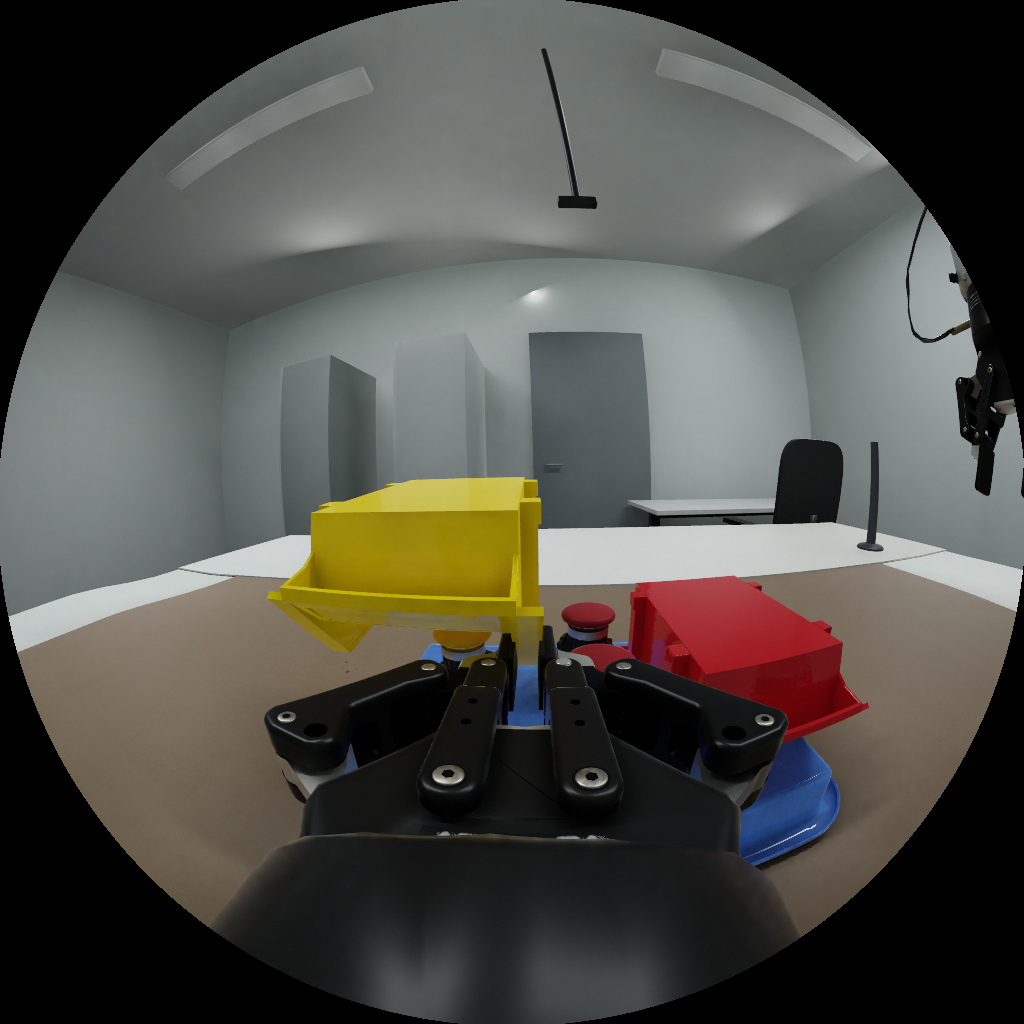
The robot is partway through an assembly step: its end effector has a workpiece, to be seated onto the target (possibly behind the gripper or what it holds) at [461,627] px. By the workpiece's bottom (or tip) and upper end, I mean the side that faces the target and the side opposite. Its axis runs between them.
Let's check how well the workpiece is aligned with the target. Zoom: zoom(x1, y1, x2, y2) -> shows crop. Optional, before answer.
zoom(250, 360, 610, 720)
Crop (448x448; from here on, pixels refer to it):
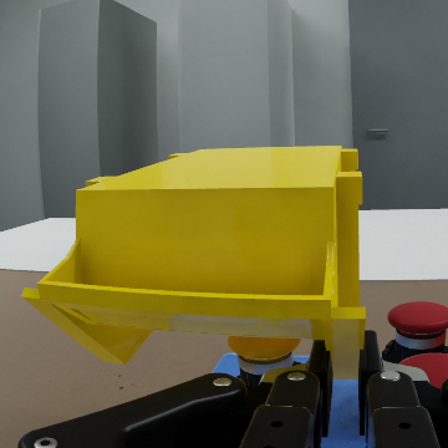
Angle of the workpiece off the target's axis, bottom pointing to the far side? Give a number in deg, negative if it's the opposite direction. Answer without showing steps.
4
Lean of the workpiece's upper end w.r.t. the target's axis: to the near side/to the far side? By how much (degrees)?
Near side, 4°
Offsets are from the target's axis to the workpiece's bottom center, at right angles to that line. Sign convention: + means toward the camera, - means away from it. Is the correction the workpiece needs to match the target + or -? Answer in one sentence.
The correction is +.
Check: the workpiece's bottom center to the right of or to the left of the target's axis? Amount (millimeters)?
Left, 2.7 mm
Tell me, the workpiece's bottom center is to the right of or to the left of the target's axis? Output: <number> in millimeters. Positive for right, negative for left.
-2.7
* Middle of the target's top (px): (263, 332)
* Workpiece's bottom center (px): (255, 302)
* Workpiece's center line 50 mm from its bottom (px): (249, 211)
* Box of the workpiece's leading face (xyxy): [102, 256, 361, 381]
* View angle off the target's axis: 65°
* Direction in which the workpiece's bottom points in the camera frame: [0.02, 0.98, 0.19]
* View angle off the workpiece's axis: 65°
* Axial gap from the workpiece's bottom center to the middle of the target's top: 14.9 mm
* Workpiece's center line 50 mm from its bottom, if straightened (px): (249, 210)
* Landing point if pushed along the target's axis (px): (258, 327)
